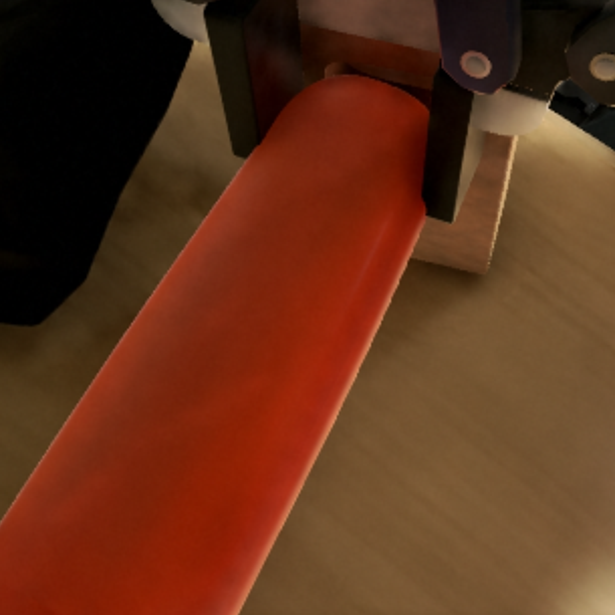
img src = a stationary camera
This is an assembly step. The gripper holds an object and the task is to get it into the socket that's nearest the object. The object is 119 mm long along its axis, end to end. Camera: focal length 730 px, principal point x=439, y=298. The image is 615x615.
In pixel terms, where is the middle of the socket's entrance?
x=401, y=98

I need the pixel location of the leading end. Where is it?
x=392, y=94

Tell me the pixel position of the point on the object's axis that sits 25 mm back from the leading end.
x=337, y=189

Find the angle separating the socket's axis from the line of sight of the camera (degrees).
54

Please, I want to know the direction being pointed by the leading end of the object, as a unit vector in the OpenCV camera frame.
[0.42, -0.85, 0.30]

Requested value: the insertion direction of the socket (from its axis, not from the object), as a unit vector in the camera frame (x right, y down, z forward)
[0.24, -0.89, 0.38]

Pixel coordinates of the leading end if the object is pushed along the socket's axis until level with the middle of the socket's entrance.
x=395, y=86

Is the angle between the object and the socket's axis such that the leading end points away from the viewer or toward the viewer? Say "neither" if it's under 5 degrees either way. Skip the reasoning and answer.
Toward

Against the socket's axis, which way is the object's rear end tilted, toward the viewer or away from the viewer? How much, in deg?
6 degrees away

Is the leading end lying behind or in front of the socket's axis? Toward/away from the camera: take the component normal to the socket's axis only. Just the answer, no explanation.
In front

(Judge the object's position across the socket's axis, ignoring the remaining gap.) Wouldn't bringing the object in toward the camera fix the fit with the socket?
No

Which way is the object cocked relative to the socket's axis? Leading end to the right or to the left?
Right
